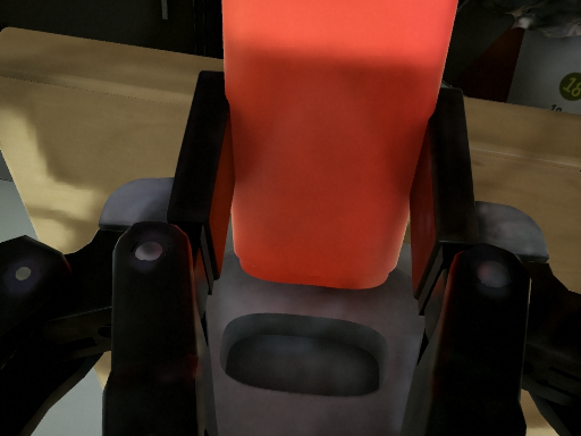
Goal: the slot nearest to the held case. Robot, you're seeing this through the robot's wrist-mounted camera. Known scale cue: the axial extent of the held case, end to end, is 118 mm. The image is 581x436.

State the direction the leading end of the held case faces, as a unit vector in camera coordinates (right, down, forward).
[-0.02, 0.63, 0.77]

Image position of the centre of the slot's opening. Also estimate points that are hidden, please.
[304, 353]

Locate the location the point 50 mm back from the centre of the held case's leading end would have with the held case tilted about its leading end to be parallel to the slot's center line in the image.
[326, 142]

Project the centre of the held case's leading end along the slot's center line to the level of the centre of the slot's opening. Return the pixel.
[313, 271]

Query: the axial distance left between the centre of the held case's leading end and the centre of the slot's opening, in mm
7.7 mm

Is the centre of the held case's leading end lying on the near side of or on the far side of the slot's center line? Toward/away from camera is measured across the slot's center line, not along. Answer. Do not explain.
far side

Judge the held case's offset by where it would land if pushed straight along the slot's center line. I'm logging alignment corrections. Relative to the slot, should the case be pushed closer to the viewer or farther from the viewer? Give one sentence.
It should be pushed closer to the viewer.

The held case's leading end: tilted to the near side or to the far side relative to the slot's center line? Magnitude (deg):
near side, 8.5 degrees

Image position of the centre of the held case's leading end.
[314, 258]
